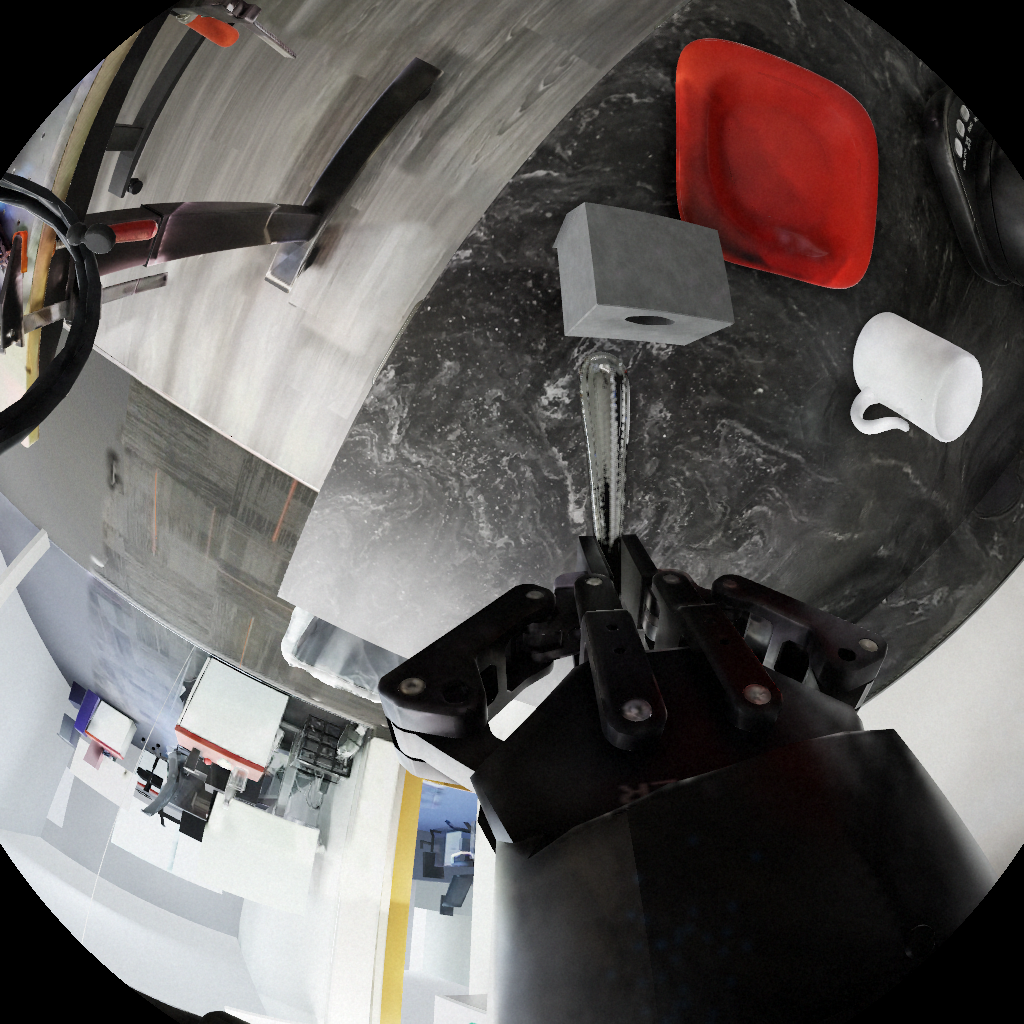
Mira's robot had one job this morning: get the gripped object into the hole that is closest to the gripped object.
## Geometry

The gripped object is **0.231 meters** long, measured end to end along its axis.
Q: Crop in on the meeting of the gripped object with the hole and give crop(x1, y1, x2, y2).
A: crop(460, 290, 710, 540)
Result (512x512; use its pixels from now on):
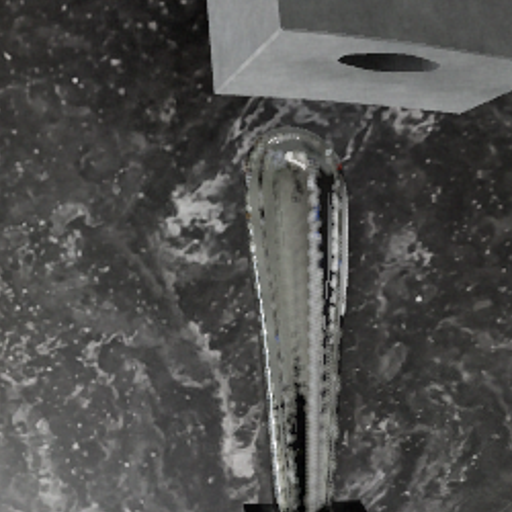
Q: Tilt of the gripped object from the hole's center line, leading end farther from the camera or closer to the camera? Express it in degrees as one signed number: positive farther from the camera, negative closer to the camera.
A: 7
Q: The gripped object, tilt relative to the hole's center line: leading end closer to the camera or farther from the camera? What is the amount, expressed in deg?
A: Farther, 7°
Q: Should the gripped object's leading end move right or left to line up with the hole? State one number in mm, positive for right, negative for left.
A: 21.9
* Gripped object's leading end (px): (291, 128)
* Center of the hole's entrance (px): (390, 62)
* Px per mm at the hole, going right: 4.7
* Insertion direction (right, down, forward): [-0.05, -0.99, -0.11]
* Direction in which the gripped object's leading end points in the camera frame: [-0.01, -1.00, 0.01]
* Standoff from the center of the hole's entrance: 14.2 mm
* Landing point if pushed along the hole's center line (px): (285, 64)
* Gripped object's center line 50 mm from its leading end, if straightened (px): (305, 371)
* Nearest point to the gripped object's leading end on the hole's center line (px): (396, 127)
